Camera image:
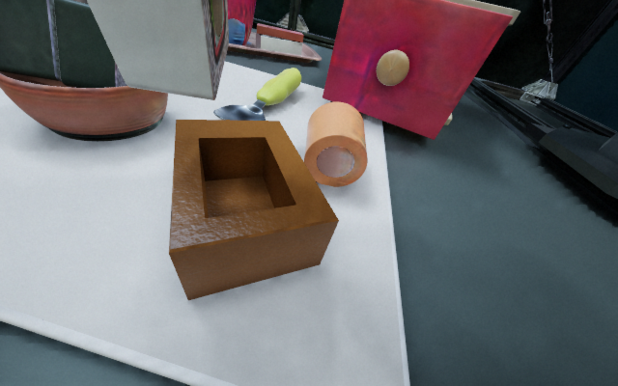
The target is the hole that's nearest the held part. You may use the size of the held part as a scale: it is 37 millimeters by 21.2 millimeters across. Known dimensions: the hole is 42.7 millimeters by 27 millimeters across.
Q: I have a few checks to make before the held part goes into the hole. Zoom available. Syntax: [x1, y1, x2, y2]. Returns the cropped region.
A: [30, 0, 410, 380]
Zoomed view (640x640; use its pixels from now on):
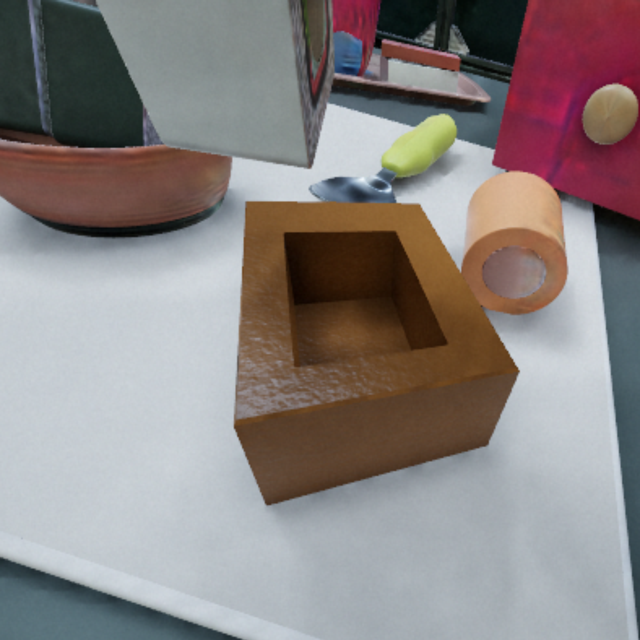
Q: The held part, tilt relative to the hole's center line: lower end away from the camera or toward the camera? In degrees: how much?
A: 15° away
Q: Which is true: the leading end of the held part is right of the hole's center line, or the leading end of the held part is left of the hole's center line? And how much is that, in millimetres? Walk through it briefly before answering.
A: Lower end at (265,106), hole at (357,282)
Gap along the axis ≈ 26.6 mm
Pushed straight in, it lands at (284,231)
Its miss has a component of 67.8 px left
Scale that way ≈ 4.77 px/mm
Offset = 67.8 / 4.77 = 14.2 mm
Answer: 14.2 mm left
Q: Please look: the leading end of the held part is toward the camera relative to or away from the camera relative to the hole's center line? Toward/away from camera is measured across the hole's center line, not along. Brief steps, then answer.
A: Lower end at (265,106), hole at (357,282)
Gap along the axis ≈ 26.6 mm
Pushed straight in, it lands at (284,231)
Its miss has a component of 51.9 px away from the camera
Scale that way ≈ 2.47 px/mm
Offset = 51.9 / 2.47 = 21.0 mm
Answer: away
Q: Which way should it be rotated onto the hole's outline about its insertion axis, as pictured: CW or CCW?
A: CCW
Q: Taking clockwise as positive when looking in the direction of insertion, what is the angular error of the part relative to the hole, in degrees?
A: 14°
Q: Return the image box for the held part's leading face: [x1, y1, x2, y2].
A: [167, 49, 335, 175]
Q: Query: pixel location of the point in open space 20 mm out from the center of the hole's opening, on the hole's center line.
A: (356,192)
